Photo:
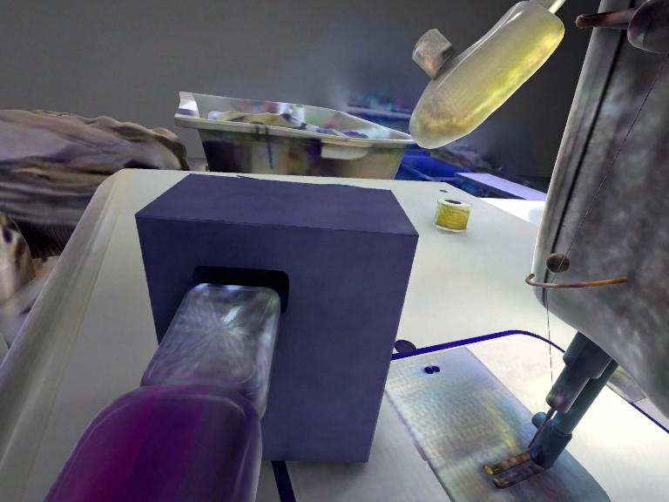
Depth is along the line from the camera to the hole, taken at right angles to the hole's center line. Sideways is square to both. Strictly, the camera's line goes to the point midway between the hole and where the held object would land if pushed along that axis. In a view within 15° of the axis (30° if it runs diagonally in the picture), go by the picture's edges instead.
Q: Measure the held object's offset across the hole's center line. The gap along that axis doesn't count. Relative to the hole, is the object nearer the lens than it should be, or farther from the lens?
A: Farther
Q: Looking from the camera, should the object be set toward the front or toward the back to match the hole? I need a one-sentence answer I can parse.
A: It should be set toward the front.
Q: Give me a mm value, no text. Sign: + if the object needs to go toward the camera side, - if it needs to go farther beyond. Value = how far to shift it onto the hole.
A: 2
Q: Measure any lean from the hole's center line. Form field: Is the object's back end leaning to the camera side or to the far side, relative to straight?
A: The back end leans 7° to the far side.
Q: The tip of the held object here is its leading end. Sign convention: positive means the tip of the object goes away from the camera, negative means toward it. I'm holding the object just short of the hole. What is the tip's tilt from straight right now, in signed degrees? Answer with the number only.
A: -7
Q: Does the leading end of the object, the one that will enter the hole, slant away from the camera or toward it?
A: toward
